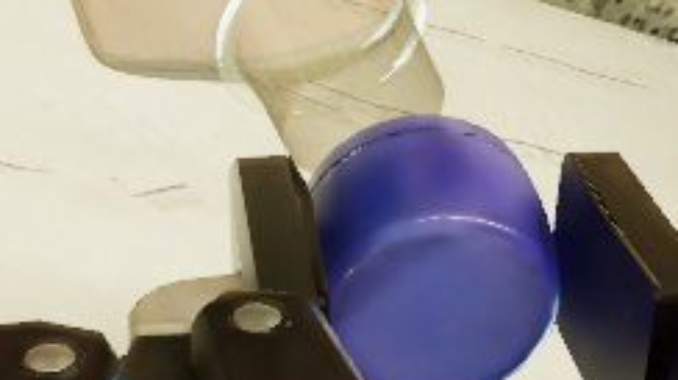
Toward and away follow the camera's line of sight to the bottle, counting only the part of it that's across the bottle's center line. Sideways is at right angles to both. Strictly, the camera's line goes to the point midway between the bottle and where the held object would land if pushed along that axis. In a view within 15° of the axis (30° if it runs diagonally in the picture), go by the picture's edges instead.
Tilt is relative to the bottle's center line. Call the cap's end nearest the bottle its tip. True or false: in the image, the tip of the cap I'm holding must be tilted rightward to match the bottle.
False
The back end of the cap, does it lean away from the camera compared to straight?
No
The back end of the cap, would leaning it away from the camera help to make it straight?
Yes
